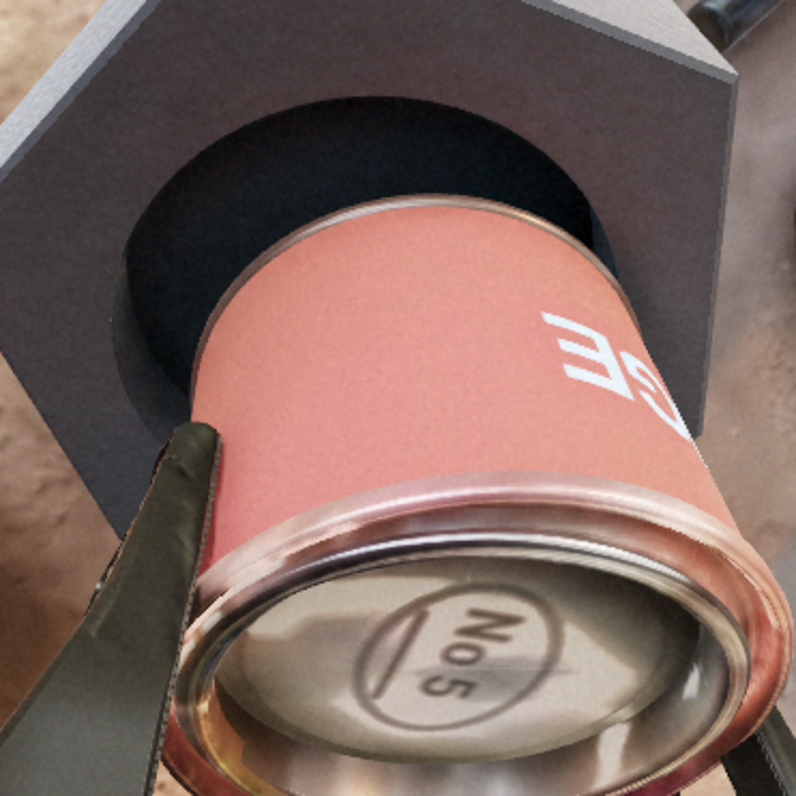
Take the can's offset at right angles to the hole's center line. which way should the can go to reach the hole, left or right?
left

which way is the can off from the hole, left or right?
right

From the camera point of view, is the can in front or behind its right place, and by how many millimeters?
Behind, 11.8 mm

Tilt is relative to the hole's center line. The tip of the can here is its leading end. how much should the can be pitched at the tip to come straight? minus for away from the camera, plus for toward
+3°
